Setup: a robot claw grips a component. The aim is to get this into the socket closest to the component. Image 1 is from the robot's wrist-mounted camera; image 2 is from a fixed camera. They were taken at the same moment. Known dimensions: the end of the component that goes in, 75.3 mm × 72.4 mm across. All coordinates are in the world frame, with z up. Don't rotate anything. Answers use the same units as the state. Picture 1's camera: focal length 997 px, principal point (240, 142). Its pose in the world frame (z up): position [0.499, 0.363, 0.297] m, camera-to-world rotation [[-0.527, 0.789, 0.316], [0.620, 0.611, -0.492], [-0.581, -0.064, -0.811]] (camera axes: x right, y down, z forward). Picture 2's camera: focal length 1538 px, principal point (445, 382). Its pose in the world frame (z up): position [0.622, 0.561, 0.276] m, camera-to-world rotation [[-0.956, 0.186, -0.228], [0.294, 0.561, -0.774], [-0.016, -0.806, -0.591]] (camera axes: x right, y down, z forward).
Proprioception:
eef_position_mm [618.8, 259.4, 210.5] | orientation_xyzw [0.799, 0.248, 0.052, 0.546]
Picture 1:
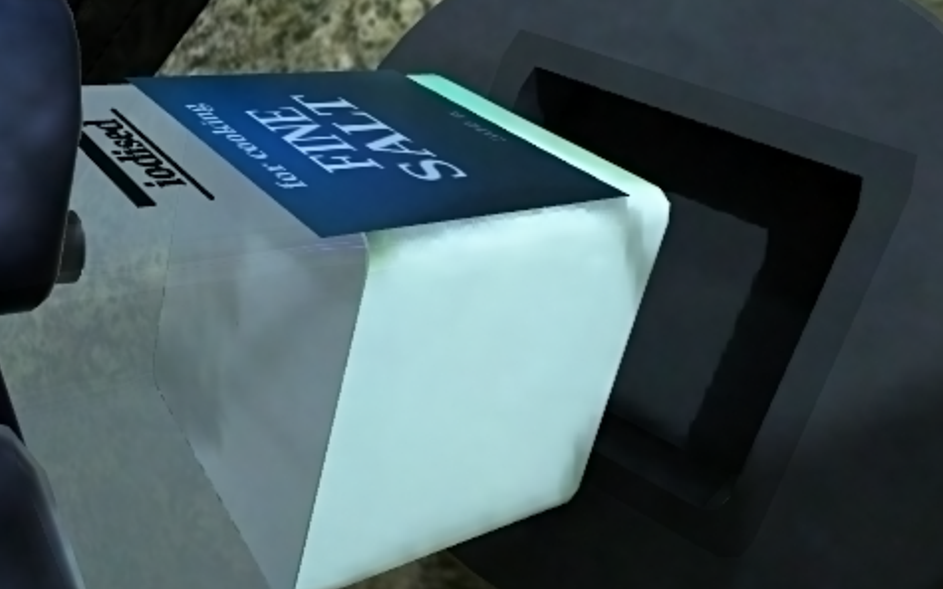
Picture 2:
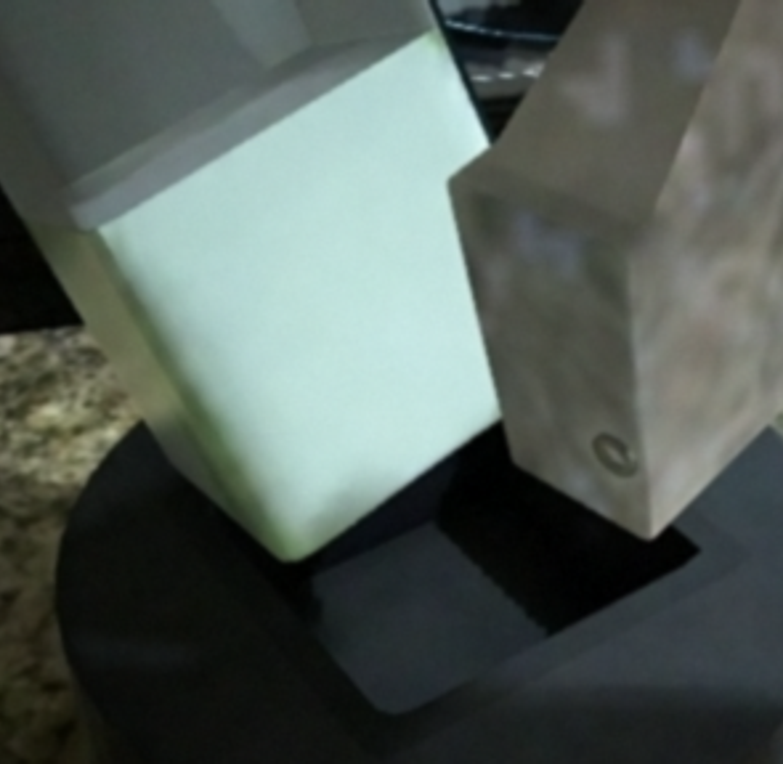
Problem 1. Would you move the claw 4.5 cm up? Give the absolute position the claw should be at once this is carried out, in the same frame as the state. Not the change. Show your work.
Now at [618.8, 259.4, 210.5]
Move by [0.0, 0.0, 45.0]
x: 618.8 + 0.0 = 618.8
y: 259.4 + 0.0 = 259.4
z: 210.5 + 45.0 = 255.5
Answer: [618.8, 259.4, 255.5]
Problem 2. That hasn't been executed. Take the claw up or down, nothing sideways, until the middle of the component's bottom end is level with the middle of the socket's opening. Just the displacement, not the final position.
[0.0, 0.0, -21.6]
